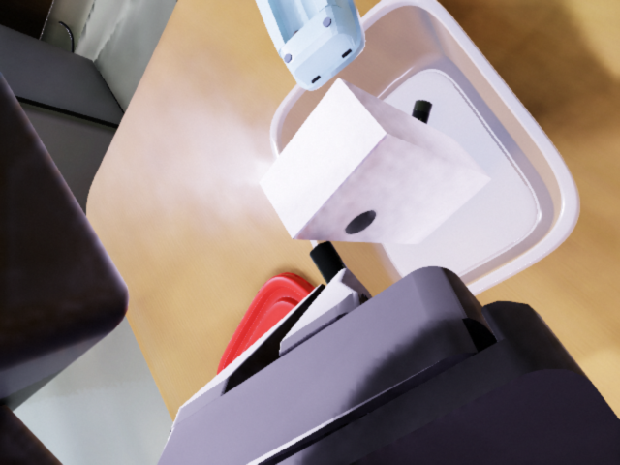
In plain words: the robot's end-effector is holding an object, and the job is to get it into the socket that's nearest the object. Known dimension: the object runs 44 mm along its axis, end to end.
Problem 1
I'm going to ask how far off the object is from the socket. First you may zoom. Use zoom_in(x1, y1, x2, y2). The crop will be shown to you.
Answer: zoom_in(220, 170, 400, 350)
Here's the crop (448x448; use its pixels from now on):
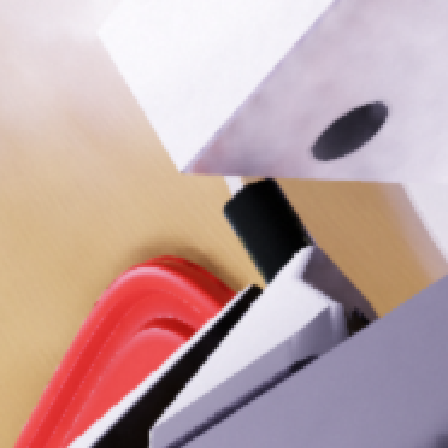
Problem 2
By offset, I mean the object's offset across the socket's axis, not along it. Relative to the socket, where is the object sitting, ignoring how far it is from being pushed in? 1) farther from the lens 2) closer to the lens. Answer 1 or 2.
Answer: 2
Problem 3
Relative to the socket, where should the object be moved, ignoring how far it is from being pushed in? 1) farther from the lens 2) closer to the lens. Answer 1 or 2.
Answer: 1
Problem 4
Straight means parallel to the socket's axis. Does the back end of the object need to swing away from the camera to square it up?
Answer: No
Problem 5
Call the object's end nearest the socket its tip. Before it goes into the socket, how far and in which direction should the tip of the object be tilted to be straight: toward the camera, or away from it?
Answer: 8° away from the camera
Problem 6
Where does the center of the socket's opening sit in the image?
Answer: (350, 133)
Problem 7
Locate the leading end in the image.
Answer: (244, 188)
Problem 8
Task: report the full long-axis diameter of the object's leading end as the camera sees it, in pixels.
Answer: 60 px
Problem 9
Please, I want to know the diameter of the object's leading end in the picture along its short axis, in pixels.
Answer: 17 px
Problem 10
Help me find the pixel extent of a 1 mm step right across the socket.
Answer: 5.9
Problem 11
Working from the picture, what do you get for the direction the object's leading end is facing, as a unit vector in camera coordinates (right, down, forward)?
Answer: [-0.50, -0.80, 0.32]
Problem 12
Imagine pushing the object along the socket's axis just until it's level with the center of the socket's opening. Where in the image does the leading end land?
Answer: (241, 183)
